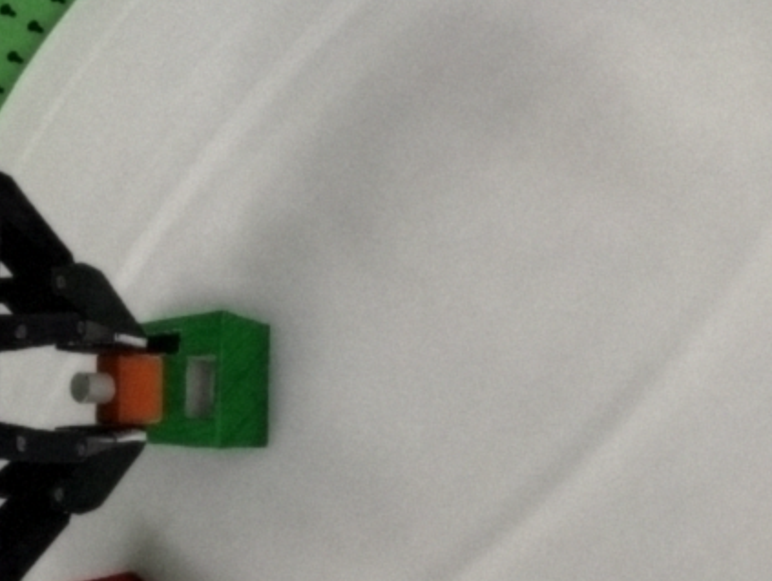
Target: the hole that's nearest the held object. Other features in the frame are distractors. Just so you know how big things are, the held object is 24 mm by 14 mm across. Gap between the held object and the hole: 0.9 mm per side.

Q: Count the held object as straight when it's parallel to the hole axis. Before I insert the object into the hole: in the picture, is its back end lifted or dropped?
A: Dropped
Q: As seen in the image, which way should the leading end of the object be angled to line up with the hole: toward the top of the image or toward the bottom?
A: bottom
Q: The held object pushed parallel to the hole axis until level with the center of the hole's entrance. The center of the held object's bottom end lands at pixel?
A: (198, 393)
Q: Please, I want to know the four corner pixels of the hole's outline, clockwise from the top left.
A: (185, 356), (214, 353), (212, 419), (183, 418)
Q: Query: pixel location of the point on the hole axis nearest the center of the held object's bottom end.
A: (151, 381)
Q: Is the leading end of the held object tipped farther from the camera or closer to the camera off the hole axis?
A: Farther
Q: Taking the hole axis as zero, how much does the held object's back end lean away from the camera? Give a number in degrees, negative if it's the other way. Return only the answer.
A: -8
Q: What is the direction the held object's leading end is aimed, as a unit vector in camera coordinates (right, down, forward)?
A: [0.34, 0.07, 0.94]
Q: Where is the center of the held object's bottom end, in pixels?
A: (151, 389)
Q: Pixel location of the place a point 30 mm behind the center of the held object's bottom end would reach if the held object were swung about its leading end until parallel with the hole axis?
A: (85, 381)
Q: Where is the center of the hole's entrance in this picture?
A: (198, 386)
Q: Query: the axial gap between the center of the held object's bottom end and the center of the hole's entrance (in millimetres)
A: 26.2 mm
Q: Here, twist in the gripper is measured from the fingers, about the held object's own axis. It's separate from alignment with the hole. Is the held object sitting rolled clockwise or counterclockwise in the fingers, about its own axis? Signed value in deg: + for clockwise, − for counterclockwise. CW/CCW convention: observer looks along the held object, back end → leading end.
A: 0
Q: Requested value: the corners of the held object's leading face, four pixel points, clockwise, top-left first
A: (139, 358), (165, 358), (164, 420), (139, 419)
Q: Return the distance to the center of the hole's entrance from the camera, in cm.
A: 20.2 cm
